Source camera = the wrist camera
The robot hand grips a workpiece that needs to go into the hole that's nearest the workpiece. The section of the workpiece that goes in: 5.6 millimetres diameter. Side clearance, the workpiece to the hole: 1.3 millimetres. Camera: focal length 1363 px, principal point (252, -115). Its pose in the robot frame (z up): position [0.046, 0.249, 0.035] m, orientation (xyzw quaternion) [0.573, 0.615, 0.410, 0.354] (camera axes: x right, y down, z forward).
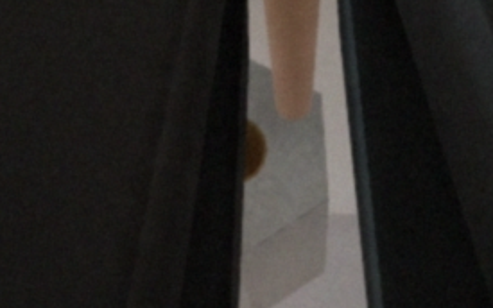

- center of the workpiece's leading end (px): (293, 104)
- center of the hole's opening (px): (232, 149)
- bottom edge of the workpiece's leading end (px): (293, 122)
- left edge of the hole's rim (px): (200, 150)
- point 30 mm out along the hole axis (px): (217, 86)
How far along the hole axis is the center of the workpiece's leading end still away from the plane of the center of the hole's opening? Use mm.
Can't tell exactly when looking along the axis: probably 1 to 21 mm. A look from the side would help.
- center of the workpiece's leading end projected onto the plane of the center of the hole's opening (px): (294, 126)
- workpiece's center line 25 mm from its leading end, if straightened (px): (290, 42)
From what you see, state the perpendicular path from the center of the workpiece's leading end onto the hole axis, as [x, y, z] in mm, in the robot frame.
[1.1, -8.3, 2.8]
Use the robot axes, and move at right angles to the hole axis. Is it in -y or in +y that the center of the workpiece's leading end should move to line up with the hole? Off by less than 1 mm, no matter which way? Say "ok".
-y
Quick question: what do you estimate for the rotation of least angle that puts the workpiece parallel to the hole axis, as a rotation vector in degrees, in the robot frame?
[0, 0, 0]
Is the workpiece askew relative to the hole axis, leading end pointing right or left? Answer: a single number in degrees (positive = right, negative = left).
-0.4
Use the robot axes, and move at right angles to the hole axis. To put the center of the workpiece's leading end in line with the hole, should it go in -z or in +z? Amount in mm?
+z, 3 mm
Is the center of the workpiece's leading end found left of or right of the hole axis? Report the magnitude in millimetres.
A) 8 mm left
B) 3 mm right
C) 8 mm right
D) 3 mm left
C
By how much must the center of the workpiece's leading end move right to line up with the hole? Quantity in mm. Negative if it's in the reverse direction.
-8
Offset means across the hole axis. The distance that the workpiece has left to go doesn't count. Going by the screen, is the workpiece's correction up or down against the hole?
The correction is down on the screen.
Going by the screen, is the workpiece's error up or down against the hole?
The error is up on the screen.
